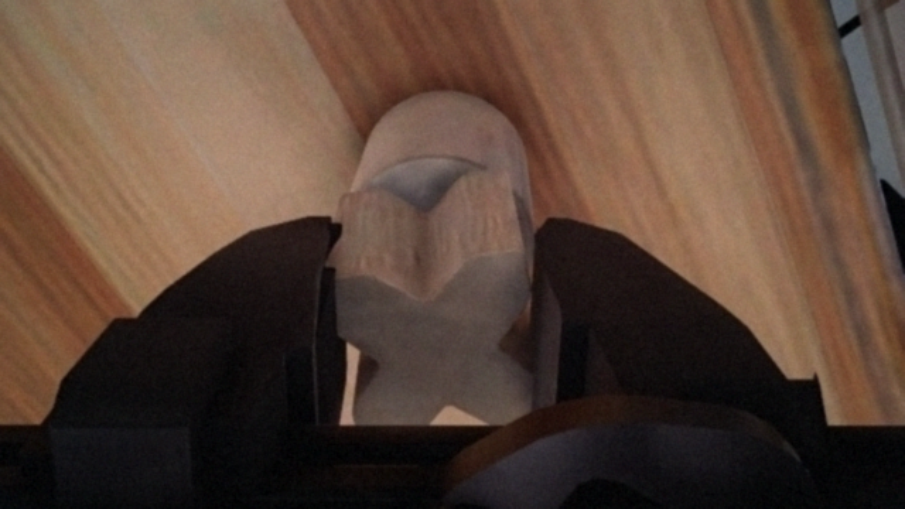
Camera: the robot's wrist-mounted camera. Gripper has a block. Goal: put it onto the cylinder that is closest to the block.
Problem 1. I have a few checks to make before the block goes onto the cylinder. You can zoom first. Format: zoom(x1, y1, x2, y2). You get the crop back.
zoom(290, 80, 650, 440)
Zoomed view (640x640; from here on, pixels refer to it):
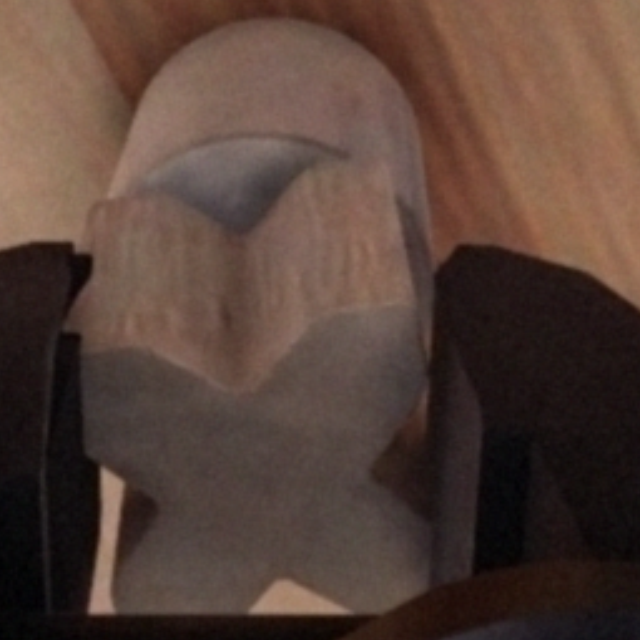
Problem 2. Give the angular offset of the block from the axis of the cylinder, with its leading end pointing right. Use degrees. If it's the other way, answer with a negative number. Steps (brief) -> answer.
Leading end at [260, 318]
20 mm back along its center line: [262, 455]
If it were straight, that would be at [246, 458]
The difference has a component of 16.3 px right
At about 14.45 px/mm, that's 16.3 / 14.45 = 1.1 mm
Its tail end leans asin(1.1 / 20) = 3° that way, so its leading end points left
Answer: -3
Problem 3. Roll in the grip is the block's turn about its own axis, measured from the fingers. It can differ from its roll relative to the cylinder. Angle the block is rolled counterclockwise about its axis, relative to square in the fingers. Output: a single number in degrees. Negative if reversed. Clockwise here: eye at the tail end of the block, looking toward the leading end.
11
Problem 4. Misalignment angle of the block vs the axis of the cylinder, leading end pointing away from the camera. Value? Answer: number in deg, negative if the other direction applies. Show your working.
If it were straight, the block would be seen about 29° from end-on
It's seen about 28° from end-on
Its tail end leans 29 - 28 = 1° towards the camera, so its leading end points away from the camera
Answer: 1
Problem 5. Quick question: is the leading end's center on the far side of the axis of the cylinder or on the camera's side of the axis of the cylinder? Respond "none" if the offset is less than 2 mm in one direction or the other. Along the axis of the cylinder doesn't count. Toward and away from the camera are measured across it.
none
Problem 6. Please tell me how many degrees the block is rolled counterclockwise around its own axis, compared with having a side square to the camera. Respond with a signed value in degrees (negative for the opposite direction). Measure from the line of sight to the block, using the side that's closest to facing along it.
9
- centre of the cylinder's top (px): [260, 296]
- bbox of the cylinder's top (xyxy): [86, 132, 436, 442]
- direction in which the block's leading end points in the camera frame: [-0.02, -0.47, 0.88]
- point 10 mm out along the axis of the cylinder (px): [253, 357]
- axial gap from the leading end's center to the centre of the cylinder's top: 3.5 mm
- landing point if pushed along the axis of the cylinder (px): [263, 297]
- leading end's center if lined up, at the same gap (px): [258, 316]
